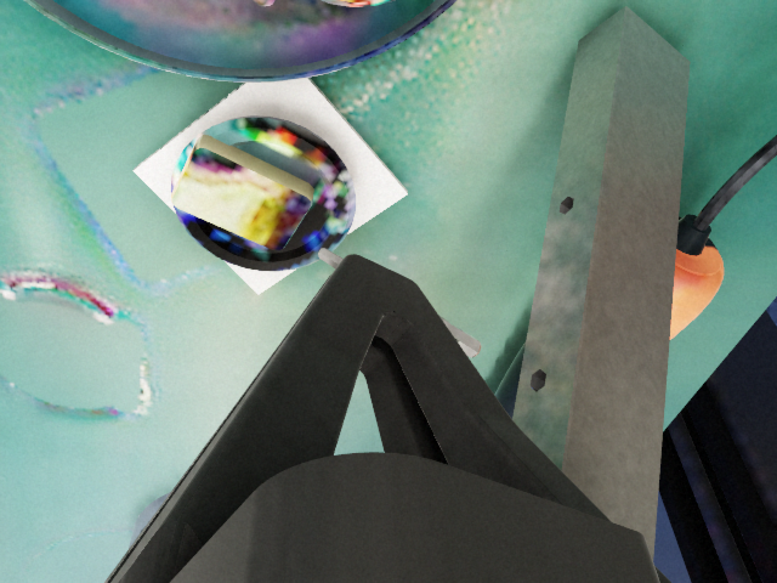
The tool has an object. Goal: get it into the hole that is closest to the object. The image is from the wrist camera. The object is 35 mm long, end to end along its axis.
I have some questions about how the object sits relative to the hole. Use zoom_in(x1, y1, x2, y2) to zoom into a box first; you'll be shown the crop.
zoom_in(430, 270, 610, 450)
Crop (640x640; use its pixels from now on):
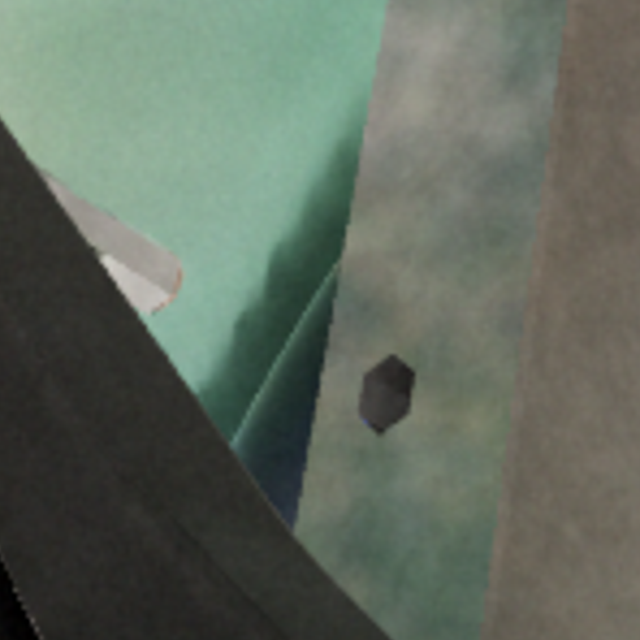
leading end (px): [170, 288]
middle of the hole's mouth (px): [386, 394]
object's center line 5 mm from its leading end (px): [95, 241]
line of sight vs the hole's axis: 52.2 degrees
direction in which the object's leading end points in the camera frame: [0.81, 0.51, 0.28]

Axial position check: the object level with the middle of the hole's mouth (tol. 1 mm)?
no
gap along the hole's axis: 17 mm
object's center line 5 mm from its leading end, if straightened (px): [96, 250]
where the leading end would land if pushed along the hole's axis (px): [408, 410]

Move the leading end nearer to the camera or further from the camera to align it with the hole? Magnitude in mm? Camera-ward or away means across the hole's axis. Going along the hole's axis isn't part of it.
further, 2 mm

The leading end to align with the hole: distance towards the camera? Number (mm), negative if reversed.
-2

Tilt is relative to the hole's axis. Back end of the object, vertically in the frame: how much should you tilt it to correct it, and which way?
4.4°, down
